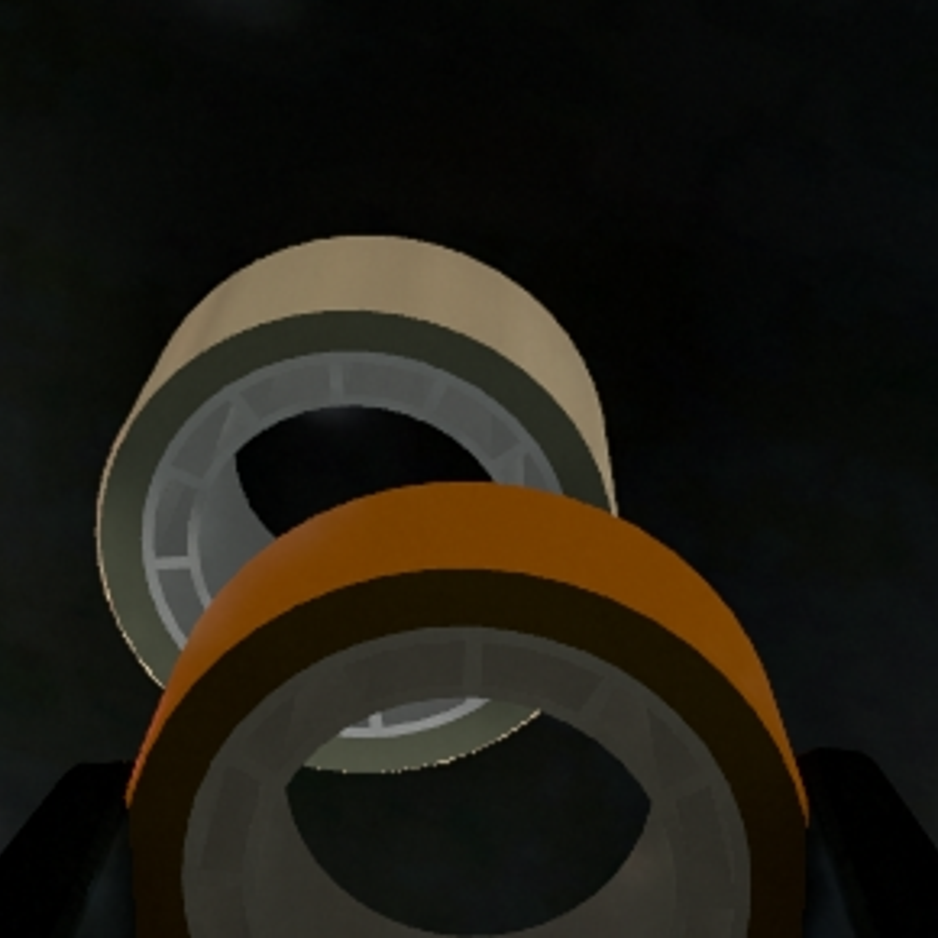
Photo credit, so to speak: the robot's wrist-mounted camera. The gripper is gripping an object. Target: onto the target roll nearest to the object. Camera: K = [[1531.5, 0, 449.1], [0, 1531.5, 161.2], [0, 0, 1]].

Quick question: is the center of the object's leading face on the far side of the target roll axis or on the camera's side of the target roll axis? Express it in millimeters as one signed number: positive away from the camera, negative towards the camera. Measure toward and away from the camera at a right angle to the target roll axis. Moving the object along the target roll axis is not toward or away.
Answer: 4.5
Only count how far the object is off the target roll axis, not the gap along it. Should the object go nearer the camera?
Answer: Yes
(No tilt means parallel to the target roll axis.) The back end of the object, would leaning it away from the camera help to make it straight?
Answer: Yes
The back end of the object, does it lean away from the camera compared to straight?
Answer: No
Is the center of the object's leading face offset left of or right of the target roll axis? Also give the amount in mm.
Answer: Right, 9.8 mm
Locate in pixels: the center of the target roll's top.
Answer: (356, 551)
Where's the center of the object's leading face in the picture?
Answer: (468, 772)
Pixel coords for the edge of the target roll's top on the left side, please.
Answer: (92, 524)
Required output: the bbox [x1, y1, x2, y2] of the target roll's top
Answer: [94, 304, 621, 776]
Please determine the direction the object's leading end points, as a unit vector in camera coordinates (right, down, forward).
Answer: [0.03, -0.19, 0.98]
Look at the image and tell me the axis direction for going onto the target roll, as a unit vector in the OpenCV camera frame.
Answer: [0.03, -0.27, 0.96]
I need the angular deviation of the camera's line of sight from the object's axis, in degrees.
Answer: 33°
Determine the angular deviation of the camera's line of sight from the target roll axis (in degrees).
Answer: 30°
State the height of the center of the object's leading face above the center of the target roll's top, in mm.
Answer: 19.6 mm
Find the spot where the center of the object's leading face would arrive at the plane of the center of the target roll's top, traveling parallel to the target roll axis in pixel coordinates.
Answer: (473, 613)
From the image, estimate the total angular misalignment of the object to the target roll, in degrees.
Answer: 5°
